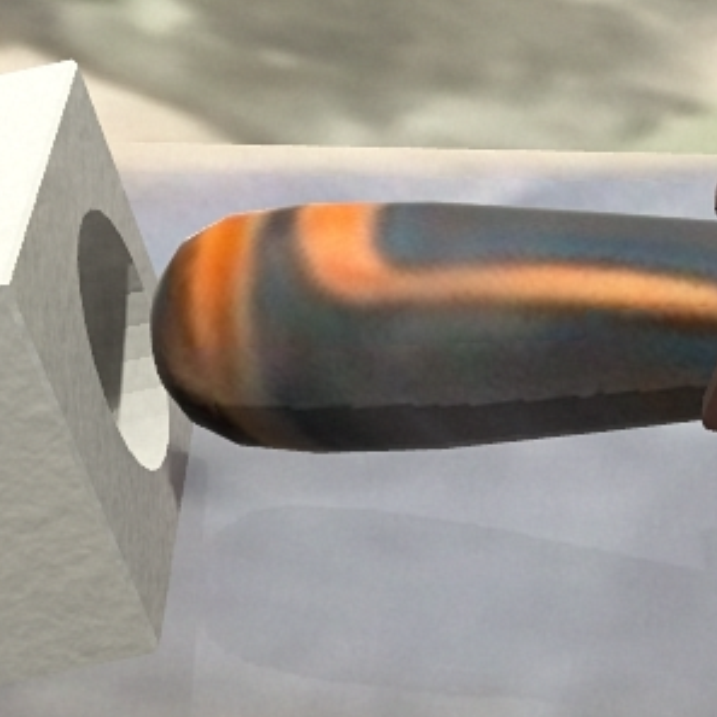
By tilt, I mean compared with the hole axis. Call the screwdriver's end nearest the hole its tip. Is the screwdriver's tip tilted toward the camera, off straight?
No.

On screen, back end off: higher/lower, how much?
Lower, 10°

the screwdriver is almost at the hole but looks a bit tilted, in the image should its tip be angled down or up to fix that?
its tip should be angled down.
